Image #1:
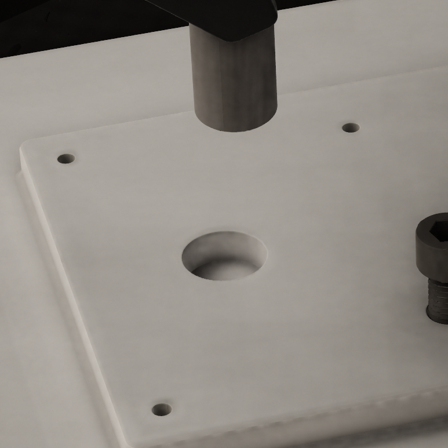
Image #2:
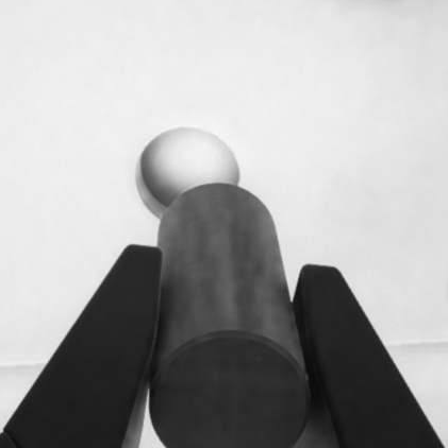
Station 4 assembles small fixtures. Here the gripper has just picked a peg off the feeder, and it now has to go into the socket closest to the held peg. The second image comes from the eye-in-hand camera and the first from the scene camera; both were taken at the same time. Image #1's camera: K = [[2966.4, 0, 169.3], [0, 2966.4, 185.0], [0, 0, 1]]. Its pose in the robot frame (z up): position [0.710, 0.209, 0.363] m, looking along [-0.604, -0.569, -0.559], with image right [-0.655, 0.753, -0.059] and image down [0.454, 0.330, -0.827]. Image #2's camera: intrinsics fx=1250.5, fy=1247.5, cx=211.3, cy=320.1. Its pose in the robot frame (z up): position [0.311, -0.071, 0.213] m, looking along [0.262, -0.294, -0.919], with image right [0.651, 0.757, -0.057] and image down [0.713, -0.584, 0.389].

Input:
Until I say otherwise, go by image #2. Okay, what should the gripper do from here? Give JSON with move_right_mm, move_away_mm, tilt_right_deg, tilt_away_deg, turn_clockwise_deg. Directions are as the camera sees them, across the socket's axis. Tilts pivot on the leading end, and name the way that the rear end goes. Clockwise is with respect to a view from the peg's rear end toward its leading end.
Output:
{"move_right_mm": -6.1, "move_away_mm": 4.4, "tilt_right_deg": -5, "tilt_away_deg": 0, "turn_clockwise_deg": 0}
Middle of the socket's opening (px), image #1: [224, 255]
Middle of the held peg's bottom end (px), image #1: [235, 108]
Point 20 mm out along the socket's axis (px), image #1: [219, 173]
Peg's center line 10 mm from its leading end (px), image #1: [233, 67]
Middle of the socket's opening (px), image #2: [187, 177]
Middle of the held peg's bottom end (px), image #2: [217, 238]
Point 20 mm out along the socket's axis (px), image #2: [177, 215]
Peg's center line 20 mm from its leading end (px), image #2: [221, 294]
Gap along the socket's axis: 39.2 mm
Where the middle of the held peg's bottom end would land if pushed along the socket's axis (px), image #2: [229, 160]
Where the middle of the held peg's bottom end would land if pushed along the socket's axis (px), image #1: [245, 272]
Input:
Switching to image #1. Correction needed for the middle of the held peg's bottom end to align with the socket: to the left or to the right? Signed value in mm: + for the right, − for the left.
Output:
-3.9
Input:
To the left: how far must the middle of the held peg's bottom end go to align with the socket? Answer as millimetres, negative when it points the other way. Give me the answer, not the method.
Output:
3.9
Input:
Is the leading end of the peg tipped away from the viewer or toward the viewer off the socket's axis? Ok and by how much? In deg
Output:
5° away
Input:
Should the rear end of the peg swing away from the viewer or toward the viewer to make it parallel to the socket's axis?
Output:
Away
